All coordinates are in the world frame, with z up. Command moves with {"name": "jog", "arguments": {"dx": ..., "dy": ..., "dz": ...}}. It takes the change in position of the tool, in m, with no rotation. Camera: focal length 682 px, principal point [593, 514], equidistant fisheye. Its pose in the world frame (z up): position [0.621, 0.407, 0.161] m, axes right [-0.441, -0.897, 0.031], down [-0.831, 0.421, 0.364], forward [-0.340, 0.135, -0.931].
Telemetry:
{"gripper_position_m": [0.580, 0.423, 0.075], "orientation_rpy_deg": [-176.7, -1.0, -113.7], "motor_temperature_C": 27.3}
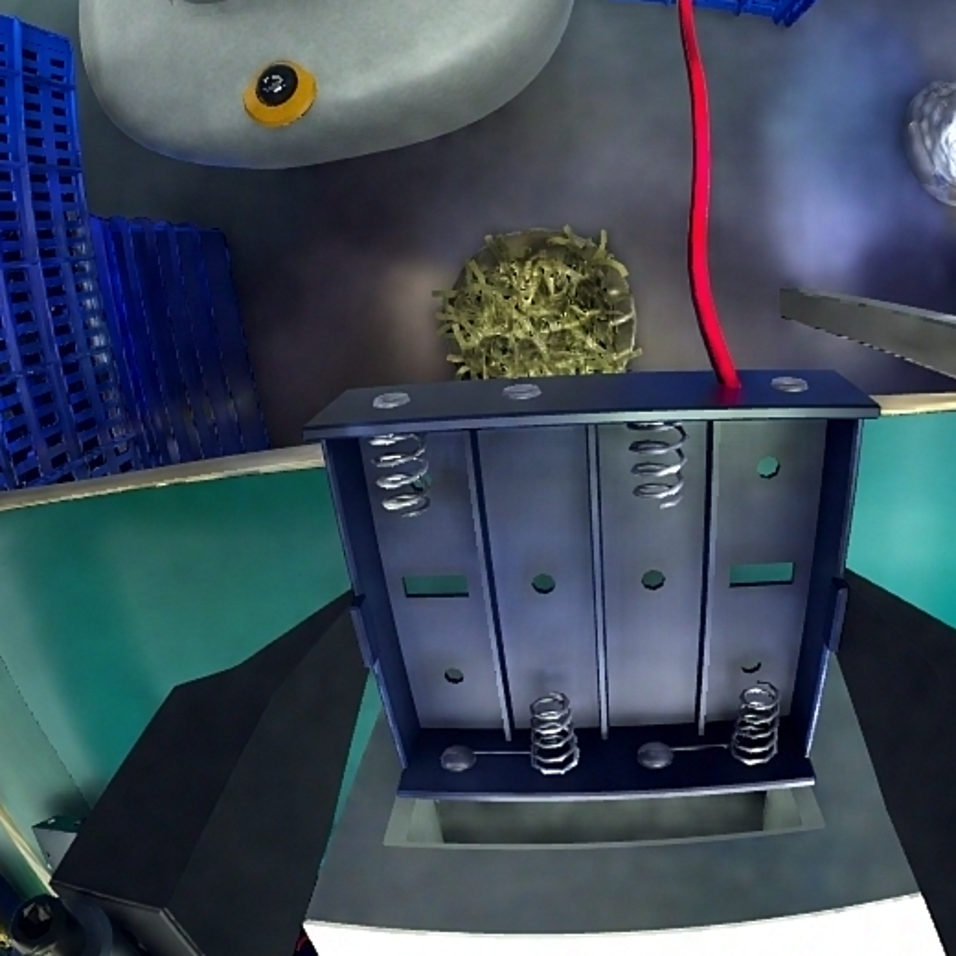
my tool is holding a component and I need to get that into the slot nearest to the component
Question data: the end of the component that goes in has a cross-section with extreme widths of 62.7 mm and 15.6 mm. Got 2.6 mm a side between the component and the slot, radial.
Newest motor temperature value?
27.3 C
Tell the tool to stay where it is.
{"name": "jog", "arguments": {"dx": 0.000, "dy": 0.000, "dz": 0.000}}
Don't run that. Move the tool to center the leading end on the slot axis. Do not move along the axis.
{"name": "jog", "arguments": {"dx": 0.000, "dy": 0.000, "dz": -0.008}}
